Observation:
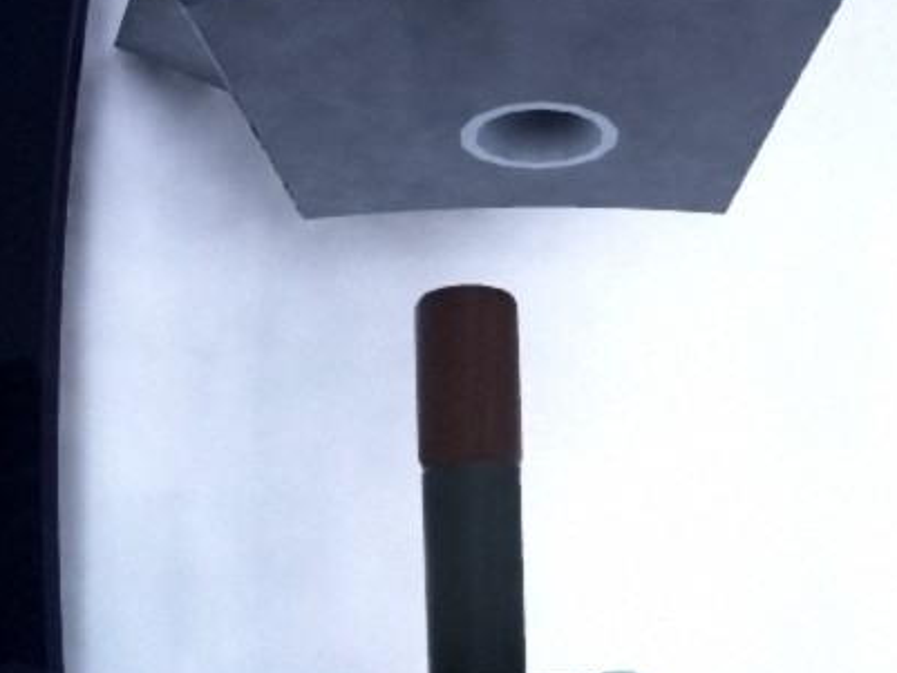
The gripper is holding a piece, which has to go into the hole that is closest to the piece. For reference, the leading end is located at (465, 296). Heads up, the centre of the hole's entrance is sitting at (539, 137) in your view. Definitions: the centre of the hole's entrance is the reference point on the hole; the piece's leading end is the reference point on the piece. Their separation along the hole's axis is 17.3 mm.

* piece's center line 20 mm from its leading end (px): (471, 469)
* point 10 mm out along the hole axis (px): (541, 216)
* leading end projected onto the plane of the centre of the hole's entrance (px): (463, 160)
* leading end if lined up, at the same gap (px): (543, 278)
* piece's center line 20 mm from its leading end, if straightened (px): (468, 470)
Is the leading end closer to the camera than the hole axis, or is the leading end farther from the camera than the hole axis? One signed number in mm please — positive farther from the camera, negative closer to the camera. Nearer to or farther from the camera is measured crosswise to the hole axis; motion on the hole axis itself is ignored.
6
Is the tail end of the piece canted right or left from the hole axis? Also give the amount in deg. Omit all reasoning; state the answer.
1° right
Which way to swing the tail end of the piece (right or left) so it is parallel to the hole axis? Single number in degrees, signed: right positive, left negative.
-1
